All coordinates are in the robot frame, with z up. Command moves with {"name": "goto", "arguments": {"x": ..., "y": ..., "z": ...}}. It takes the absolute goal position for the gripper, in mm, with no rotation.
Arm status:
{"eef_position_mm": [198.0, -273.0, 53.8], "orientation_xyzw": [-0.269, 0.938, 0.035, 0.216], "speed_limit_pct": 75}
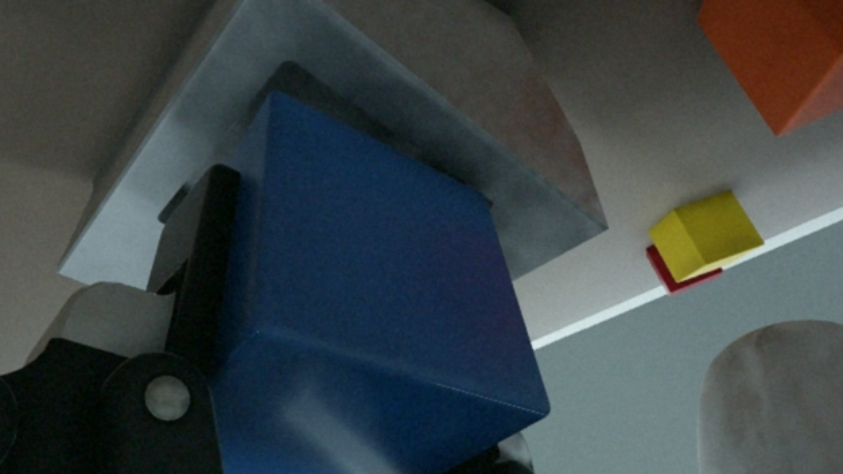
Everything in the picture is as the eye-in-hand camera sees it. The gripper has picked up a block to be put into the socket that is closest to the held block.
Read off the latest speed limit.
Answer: 75%
